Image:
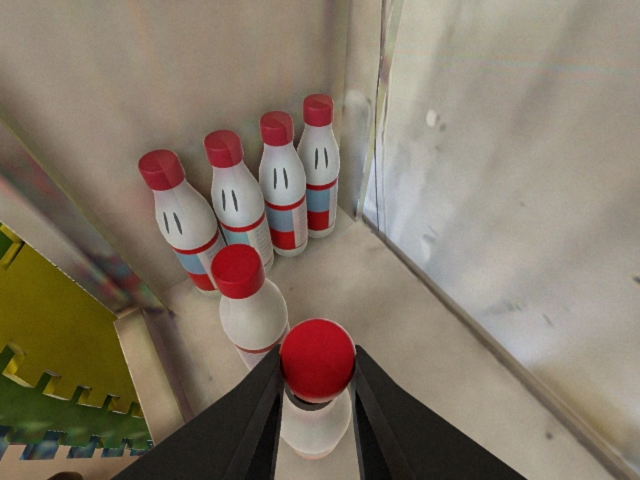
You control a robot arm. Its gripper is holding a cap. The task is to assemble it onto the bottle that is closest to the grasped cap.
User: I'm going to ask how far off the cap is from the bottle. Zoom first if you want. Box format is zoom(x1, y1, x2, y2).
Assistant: zoom(250, 330, 390, 470)
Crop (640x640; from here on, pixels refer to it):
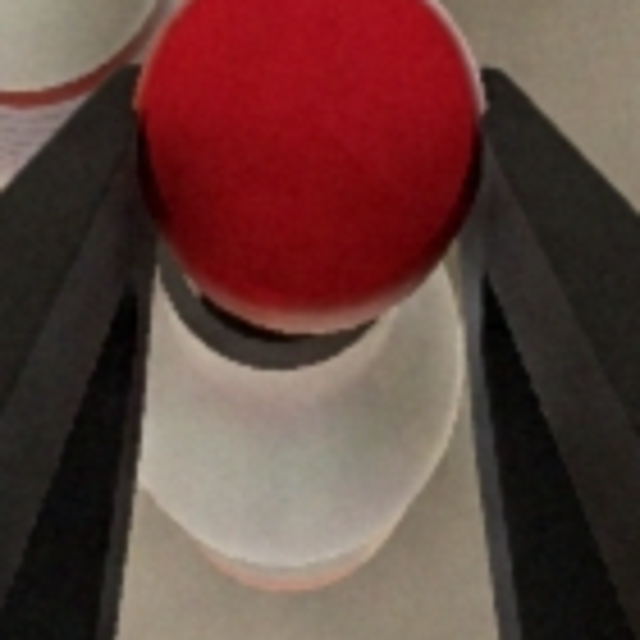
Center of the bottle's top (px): (280, 228)
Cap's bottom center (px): (308, 149)
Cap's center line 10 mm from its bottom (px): (309, 126)
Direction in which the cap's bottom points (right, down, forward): [-0.01, 0.51, 0.86]
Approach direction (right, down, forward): [-0.01, 0.61, 0.80]
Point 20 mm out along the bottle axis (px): (277, 160)
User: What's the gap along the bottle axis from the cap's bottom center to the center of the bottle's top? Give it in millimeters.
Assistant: Hard to tell from nearly end-on: about 8 to 22 mm. A side view would help.
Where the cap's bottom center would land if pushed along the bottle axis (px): (307, 197)
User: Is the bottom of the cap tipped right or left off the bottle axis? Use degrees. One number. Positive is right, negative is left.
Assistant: -0.2
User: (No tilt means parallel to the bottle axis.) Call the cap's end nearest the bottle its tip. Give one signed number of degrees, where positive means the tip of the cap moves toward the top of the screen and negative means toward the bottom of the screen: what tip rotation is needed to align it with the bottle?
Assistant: -6.9
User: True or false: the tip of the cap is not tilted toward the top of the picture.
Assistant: False
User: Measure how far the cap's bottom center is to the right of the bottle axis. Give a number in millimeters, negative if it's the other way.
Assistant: 2.3
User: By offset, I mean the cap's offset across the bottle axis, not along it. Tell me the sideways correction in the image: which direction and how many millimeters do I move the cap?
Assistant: Left, 2.3 mm
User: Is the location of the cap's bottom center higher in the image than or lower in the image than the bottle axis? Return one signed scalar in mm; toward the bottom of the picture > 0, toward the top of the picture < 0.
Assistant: -2.4
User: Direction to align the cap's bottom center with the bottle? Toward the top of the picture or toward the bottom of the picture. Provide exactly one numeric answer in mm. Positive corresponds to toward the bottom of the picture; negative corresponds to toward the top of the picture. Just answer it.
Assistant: 2.4
